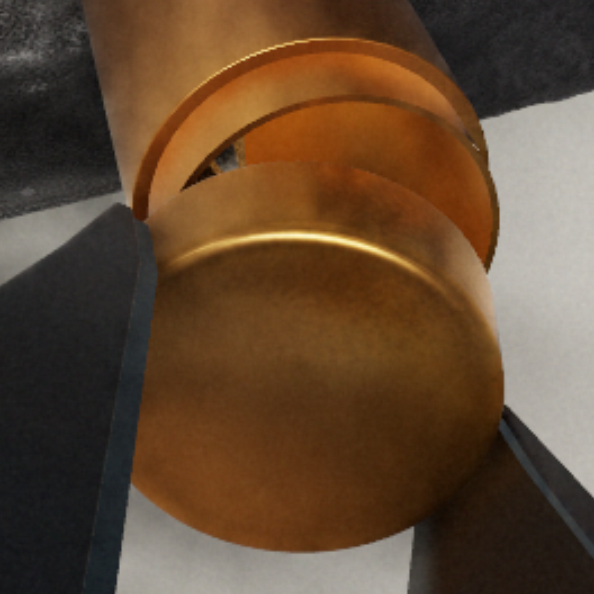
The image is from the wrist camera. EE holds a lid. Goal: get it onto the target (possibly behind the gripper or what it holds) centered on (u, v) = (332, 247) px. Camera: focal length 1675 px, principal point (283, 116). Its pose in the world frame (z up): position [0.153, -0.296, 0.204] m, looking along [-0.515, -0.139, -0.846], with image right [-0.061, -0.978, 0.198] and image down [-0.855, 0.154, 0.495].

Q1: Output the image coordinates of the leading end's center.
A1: (299, 327)
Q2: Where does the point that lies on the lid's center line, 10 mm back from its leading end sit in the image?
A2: (296, 402)
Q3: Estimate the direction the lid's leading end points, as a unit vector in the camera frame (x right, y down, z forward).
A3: [0.03, -0.49, 0.87]
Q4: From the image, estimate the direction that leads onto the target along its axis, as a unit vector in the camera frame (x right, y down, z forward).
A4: [-0.20, -0.50, 0.85]
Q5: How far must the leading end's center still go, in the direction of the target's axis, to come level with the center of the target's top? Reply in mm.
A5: 5 mm
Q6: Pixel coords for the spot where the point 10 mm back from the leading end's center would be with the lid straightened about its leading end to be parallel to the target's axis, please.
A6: (324, 402)
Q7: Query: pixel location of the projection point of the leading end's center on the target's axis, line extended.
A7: (346, 283)
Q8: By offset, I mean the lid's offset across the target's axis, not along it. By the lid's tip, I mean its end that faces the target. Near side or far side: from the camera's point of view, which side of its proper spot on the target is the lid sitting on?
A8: Far side
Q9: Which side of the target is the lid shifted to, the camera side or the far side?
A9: The far side, 3 mm.
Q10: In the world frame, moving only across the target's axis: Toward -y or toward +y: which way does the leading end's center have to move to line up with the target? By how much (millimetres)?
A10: -y, 4 mm
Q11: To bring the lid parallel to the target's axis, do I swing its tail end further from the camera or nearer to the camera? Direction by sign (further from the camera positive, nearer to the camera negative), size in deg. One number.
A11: +5
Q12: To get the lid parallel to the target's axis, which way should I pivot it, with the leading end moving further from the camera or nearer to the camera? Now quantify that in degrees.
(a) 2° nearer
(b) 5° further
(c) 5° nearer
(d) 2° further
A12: c
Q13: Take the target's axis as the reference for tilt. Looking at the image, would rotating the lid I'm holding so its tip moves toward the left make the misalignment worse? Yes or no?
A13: No
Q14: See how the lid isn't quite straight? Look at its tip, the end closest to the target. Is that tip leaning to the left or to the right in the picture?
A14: Right
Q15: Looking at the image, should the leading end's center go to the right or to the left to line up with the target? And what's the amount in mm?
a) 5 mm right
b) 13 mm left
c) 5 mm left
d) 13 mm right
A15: a
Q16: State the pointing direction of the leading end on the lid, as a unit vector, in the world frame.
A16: [-0.03, -0.23, -0.97]
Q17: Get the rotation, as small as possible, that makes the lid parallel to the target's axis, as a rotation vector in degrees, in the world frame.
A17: [13, -2, 0]
